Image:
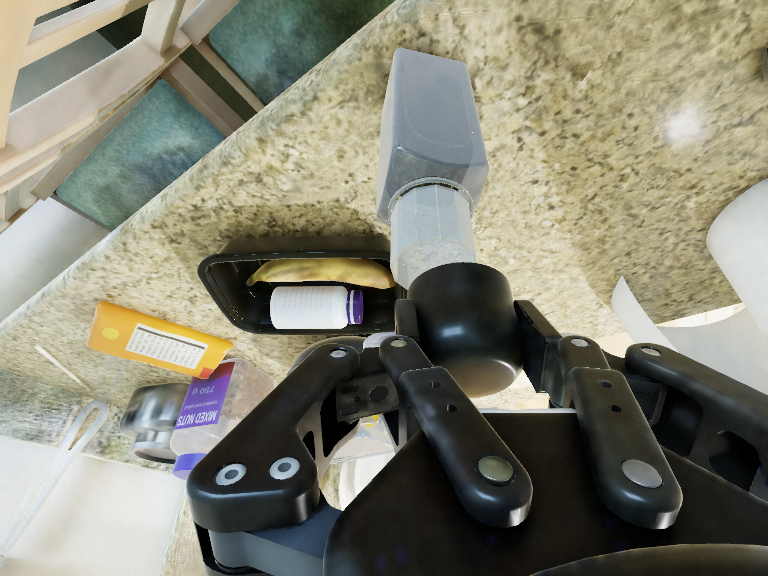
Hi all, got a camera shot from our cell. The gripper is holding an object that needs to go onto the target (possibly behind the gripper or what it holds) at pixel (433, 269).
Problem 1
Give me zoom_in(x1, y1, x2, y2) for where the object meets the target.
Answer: zoom_in(320, 180, 540, 400)
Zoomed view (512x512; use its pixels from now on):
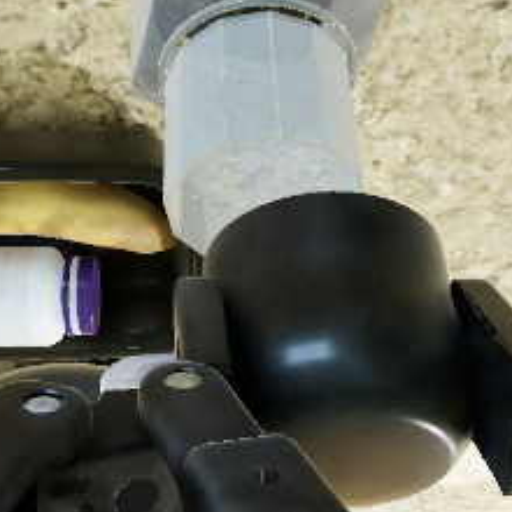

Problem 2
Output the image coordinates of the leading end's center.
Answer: (321, 270)

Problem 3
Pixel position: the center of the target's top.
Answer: (265, 207)

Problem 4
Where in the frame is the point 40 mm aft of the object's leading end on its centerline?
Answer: (339, 460)

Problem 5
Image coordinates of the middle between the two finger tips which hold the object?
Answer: (326, 323)

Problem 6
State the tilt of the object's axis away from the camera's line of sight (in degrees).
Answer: 53.5 deg

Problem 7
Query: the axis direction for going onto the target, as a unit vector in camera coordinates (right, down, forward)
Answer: [0.03, -0.79, 0.61]

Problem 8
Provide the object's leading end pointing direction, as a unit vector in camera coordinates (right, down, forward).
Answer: [0.04, -0.79, 0.61]

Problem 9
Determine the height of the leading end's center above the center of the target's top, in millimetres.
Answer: 13 mm

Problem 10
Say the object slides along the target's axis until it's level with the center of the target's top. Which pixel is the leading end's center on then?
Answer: (315, 219)

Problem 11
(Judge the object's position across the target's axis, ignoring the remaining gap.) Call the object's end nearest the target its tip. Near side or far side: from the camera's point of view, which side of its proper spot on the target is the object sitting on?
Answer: Far side

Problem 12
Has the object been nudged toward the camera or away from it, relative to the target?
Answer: Away from it

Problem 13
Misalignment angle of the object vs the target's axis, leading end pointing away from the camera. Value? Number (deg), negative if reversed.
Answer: 0.5

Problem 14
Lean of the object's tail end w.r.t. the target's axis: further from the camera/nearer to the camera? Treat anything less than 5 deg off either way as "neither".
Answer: neither

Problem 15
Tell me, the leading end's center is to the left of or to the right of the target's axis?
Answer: right

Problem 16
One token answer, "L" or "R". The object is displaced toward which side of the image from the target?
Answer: R
